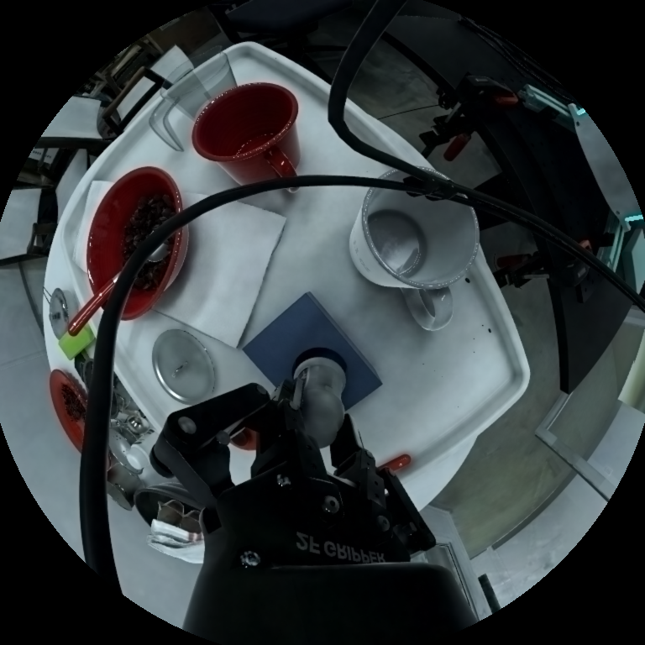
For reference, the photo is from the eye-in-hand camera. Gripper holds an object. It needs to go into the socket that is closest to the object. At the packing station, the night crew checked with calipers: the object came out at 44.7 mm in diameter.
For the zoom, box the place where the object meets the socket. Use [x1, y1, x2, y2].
[250, 340, 380, 470]
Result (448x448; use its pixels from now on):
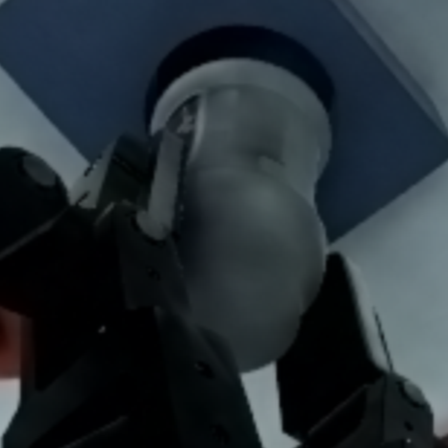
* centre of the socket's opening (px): [241, 118]
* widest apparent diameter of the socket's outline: 196 px
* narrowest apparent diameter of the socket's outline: 178 px
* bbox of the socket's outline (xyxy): [144, 25, 339, 203]
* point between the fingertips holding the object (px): [228, 230]
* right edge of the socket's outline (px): [338, 128]
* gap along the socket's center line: 4.0 mm
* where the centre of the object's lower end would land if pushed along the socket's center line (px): [241, 131]
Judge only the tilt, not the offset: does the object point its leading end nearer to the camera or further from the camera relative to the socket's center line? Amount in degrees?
nearer, 6 degrees
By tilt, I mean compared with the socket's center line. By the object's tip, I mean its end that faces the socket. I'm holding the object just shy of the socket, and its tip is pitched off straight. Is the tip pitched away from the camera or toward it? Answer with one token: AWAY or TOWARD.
TOWARD
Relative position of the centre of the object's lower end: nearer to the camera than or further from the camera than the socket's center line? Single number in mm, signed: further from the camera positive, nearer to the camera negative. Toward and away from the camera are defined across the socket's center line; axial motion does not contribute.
3.6
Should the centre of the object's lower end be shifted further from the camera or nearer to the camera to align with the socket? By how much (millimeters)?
nearer, 3.6 mm
